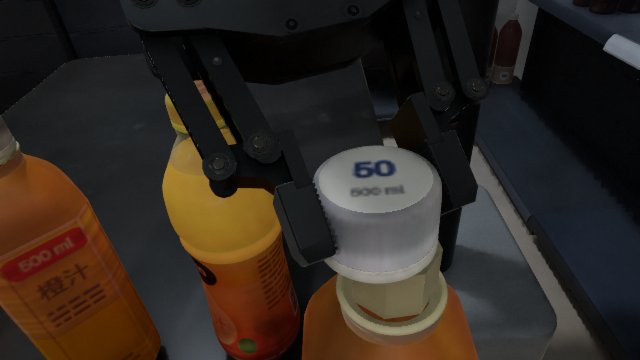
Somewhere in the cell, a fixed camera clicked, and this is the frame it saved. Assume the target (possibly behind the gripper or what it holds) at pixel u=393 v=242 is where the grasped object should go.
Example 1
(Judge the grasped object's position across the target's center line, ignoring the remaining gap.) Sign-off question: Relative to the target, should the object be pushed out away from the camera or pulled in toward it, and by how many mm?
Out away from the camera, 1.2 mm

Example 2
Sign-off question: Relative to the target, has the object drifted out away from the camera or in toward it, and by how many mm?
In toward the camera, 1.2 mm

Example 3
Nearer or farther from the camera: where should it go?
farther

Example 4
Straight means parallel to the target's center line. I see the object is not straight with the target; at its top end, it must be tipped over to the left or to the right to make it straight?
It must be tipped to the right.

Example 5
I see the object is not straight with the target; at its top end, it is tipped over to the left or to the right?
It is tipped to the left.

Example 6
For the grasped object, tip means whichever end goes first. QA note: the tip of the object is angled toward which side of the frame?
Right

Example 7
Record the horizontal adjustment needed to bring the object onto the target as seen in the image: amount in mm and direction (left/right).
4.6 mm right

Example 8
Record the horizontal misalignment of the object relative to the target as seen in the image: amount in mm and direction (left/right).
4.6 mm left
